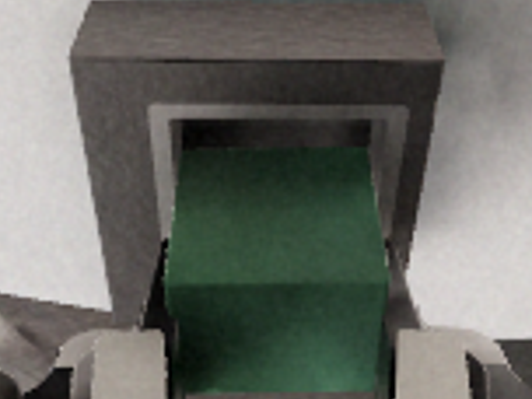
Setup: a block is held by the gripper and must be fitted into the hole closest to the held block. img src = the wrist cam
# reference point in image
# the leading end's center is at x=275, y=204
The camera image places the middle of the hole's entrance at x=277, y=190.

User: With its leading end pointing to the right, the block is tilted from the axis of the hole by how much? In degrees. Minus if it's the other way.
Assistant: 0

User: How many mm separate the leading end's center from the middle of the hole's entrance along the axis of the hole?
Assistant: 1 mm

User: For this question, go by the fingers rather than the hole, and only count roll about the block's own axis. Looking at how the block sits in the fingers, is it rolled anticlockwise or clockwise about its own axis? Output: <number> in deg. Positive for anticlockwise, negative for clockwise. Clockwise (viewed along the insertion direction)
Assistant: 1

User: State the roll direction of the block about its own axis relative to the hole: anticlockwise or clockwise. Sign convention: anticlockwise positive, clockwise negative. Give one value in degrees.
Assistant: 2

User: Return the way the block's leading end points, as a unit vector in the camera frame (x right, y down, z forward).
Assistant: [-0.02, -0.64, 0.77]

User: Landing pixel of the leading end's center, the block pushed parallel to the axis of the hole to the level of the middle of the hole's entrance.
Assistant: x=274, y=201

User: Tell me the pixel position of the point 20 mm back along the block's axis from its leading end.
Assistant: x=276, y=275

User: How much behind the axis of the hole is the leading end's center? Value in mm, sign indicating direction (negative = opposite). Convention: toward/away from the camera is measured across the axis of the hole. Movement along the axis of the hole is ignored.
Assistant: 3

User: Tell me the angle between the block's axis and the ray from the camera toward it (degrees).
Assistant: 42
